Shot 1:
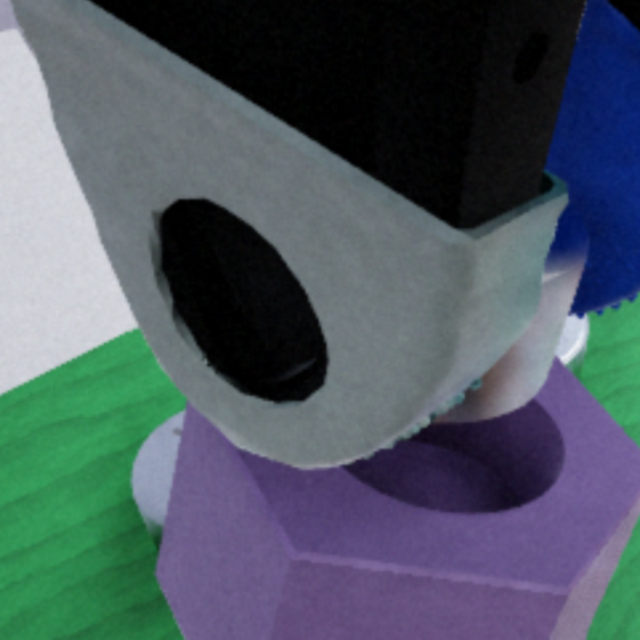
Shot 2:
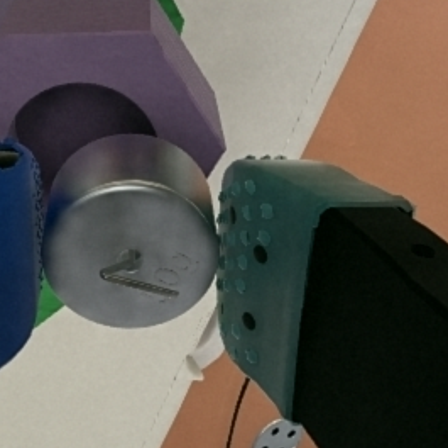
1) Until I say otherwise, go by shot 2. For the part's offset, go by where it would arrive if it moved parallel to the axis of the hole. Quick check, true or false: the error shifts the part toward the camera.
False
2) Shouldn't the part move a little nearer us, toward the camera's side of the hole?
Yes
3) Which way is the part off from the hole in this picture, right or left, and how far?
Right, 8.2 mm
